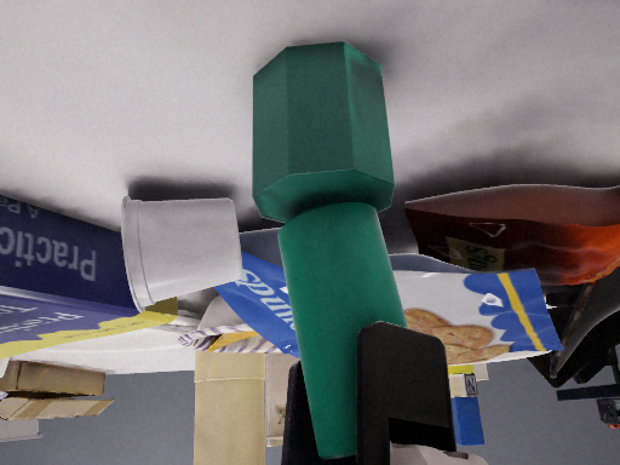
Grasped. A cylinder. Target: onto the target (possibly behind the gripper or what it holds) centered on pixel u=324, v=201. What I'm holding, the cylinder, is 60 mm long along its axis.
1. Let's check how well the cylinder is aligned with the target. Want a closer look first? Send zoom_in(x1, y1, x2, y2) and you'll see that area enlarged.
zoom_in(150, 130, 440, 420)
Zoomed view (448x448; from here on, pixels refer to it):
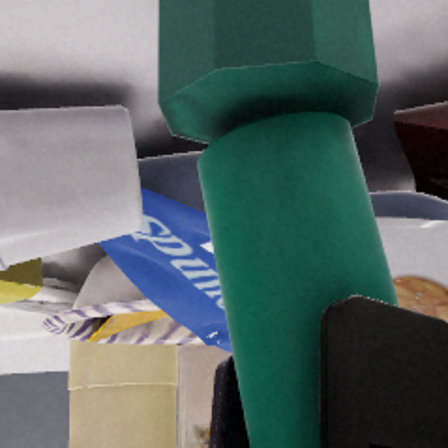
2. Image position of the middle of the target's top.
(269, 111)
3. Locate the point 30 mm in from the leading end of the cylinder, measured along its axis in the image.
(315, 299)
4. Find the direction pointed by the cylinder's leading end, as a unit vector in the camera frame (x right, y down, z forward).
[-0.23, -0.91, 0.34]
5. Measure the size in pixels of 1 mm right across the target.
5.6
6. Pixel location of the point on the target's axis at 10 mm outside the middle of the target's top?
(273, 163)
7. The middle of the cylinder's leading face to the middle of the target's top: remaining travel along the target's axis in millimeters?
3.3 mm
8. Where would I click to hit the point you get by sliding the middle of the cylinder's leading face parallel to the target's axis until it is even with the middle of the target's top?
(271, 127)
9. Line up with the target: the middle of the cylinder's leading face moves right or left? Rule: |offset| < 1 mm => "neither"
neither
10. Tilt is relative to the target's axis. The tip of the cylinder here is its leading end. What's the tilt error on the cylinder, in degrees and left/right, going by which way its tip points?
11° left
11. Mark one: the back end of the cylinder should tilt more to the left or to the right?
left
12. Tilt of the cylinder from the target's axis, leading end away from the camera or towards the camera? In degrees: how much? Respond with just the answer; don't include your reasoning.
0°
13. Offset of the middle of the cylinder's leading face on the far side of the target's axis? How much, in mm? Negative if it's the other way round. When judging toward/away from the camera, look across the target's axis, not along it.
7.9
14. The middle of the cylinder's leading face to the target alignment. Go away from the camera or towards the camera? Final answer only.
Towards
